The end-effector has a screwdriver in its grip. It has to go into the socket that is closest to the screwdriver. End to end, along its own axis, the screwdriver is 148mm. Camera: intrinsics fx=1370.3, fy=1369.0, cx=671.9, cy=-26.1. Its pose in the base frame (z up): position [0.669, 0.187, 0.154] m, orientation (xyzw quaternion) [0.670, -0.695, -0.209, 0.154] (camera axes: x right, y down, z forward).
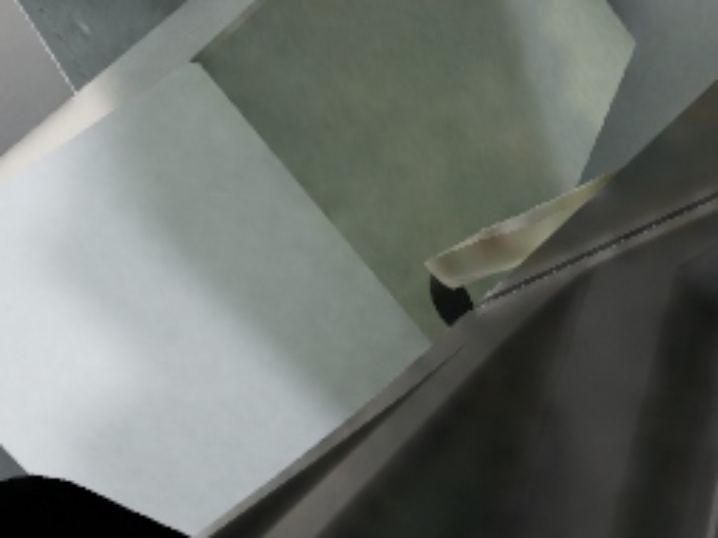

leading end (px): (438, 275)
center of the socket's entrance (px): (452, 301)
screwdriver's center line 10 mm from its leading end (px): (528, 236)
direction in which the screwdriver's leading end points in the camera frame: [-0.75, 0.41, 0.52]
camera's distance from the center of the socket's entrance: 12.2 cm
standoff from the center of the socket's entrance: 6 mm
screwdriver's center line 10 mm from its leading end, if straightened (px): (538, 222)
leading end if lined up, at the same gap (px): (507, 272)
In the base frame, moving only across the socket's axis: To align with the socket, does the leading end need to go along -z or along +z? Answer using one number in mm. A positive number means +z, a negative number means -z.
-7
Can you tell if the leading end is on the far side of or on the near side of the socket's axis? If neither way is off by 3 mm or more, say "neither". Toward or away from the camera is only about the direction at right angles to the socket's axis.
near side
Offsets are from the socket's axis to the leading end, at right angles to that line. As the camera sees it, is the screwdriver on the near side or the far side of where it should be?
the near side
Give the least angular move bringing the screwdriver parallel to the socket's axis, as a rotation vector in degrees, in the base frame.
[9, 6, -3]
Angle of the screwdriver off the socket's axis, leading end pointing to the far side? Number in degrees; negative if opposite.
11.1
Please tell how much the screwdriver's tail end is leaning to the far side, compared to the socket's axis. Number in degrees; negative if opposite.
-11.1
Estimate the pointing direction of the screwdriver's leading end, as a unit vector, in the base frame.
[-0.57, 0.80, -0.19]
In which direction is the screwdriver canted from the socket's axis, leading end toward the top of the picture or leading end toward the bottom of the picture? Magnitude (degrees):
up, 3.1°
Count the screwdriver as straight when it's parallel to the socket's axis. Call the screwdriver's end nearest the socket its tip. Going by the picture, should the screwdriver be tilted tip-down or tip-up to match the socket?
tip-down
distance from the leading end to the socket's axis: 9 mm
